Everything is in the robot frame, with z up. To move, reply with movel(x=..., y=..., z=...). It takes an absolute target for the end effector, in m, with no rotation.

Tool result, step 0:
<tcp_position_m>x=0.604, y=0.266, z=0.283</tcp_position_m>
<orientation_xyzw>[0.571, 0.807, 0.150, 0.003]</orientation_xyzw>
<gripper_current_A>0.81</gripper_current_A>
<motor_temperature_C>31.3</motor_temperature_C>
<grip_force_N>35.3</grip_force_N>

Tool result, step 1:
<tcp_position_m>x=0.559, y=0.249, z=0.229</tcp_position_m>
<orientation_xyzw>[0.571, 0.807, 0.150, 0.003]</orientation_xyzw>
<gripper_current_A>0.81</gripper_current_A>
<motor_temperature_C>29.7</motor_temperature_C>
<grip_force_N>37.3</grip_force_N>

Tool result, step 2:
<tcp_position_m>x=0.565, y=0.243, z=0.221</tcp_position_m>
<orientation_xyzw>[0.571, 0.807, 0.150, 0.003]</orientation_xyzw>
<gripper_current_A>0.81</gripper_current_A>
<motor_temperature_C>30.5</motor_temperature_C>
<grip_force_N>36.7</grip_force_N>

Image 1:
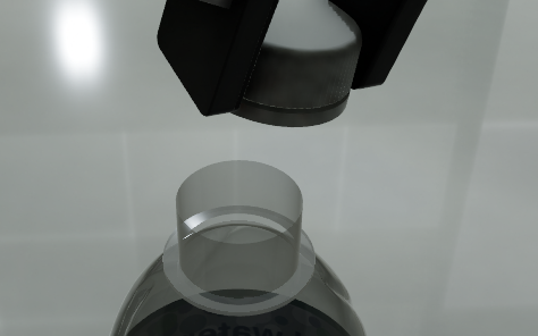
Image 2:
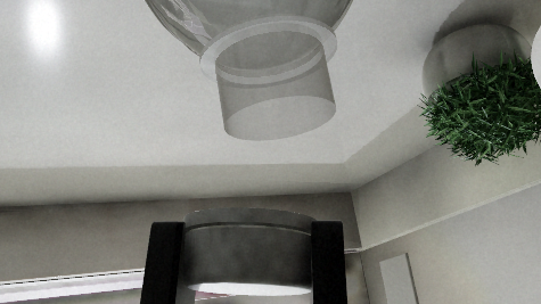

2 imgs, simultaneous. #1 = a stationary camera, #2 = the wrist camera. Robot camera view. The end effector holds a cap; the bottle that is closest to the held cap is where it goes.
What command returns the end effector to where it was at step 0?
movel(x=0.604, y=0.266, z=0.283)
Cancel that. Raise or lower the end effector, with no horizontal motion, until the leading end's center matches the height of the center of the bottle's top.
movel(x=0.565, y=0.243, z=0.185)
